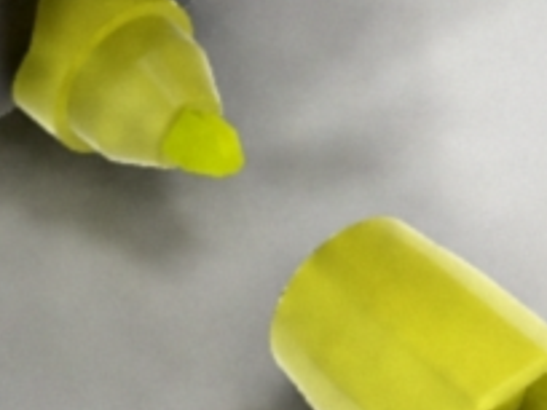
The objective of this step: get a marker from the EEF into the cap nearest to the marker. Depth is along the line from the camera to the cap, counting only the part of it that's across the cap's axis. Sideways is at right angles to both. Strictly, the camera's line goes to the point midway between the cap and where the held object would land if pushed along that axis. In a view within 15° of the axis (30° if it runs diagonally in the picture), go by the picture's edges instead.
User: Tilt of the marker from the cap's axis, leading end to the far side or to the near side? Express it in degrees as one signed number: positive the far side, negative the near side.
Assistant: 1.7

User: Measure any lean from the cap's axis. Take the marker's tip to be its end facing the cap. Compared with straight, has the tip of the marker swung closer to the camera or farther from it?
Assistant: farther

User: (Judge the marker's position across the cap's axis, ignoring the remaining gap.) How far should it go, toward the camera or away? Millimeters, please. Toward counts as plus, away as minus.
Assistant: +0.7 mm

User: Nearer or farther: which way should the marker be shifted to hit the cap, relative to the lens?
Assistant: Nearer

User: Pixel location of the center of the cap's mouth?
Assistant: [341, 294]

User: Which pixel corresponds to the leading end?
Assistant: [236, 174]

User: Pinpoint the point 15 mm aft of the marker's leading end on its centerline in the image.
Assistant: [127, 81]

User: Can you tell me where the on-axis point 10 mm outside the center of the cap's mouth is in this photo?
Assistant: [267, 229]

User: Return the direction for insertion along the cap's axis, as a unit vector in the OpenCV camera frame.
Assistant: [0.60, 0.56, -0.57]

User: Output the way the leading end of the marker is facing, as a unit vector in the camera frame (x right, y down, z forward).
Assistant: [0.62, 0.56, -0.55]

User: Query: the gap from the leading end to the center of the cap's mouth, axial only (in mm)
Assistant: 16.7

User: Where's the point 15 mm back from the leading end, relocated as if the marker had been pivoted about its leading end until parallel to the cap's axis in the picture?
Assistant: [130, 82]

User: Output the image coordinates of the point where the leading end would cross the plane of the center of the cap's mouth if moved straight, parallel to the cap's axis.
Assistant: [359, 281]
